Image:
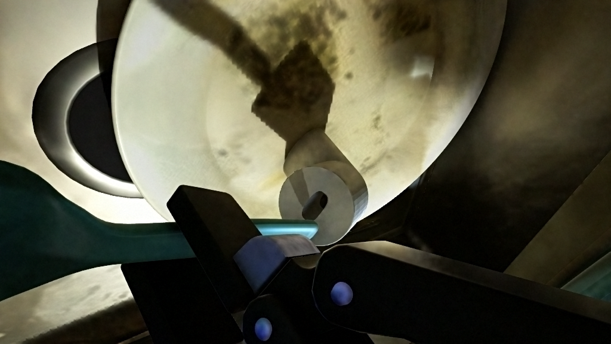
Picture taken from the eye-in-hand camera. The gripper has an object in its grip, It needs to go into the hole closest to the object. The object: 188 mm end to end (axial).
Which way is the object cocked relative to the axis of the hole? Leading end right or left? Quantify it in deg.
Right, 4°

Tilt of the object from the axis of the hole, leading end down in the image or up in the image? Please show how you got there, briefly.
Leading end at (313, 231)
50 mm back along its center line: (263, 234)
If it were straight, that would be at (269, 266)
The difference has a component of 29.1 px up in the image
At about 2.3 px/mm, that's 29.1 / 2.3 = 12.7 mm
Its tail end leans asin(12.7 / 50) = 15° that way, so its leading end points down in the image
=> Down

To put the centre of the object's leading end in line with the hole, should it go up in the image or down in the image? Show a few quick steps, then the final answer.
Leading end at (313, 231), hole at (314, 206)
Gap along the axis ≈ 2.3 mm
Pushed straight in, it lands at (315, 230)
Its miss has a component of 23.5 px down in the image
Scale that way ≈ 1.72 px/mm
Offset = 23.5 / 1.72 = 13.7 mm
=> Up

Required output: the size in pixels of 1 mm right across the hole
1.7

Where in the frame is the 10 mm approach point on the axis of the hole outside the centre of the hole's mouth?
(307, 210)

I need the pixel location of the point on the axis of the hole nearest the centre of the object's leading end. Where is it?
(312, 207)
